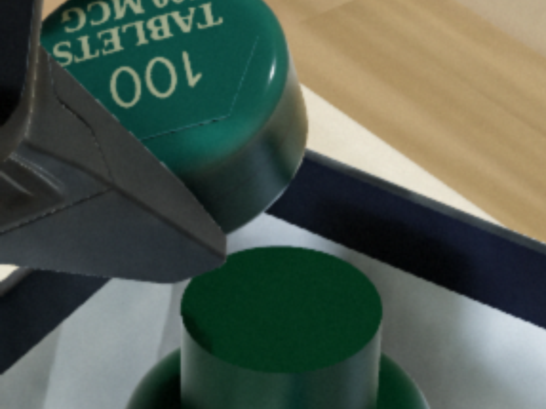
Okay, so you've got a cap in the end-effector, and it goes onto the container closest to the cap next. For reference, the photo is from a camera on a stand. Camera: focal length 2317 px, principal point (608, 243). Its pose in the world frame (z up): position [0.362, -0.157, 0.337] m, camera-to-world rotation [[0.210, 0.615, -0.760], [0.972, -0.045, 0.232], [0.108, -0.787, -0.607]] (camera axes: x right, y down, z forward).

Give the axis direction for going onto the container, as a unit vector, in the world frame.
[0.00, 0.00, -1.00]
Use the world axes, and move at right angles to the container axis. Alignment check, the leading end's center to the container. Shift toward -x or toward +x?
+x
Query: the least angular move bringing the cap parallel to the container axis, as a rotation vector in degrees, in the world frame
[-15, -15, 0]
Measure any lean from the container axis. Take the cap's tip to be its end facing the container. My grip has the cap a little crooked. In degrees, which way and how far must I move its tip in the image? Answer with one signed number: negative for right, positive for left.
13°
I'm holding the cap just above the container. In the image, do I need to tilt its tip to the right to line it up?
No
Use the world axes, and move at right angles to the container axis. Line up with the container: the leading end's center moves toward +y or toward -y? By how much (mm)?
16.0 mm +y
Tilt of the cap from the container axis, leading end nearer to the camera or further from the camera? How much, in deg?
16 degrees further
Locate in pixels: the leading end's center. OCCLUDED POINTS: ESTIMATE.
(175, 144)
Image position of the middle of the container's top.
(282, 307)
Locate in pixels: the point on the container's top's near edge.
(283, 373)
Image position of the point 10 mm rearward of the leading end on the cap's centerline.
(158, 102)
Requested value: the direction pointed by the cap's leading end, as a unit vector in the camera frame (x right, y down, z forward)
[0.09, 0.57, 0.82]
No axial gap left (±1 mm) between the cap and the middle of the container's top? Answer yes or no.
no
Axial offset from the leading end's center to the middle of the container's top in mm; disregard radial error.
30.5 mm
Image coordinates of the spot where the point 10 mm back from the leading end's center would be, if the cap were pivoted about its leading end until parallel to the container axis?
(175, 87)
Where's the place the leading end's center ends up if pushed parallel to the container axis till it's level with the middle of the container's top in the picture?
(176, 305)
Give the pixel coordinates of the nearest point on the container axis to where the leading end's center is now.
(286, 147)
